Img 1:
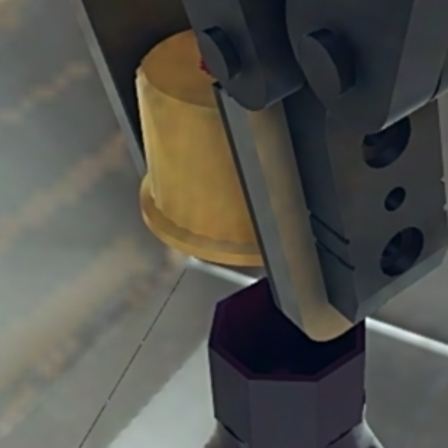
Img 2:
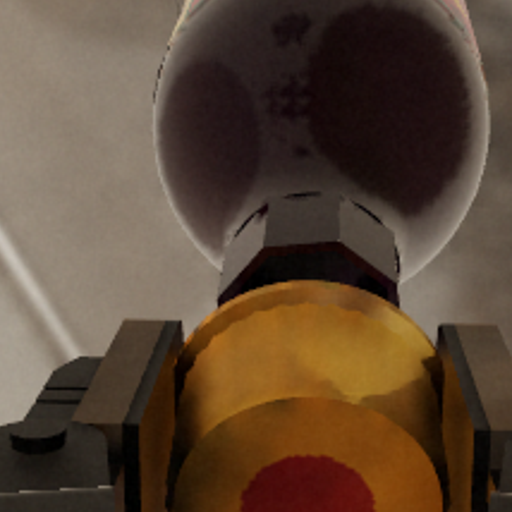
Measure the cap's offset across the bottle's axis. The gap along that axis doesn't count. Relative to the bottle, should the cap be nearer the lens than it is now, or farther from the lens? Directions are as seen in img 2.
Farther

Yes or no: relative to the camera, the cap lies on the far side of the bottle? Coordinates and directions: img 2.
No

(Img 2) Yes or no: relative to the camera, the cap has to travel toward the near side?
No
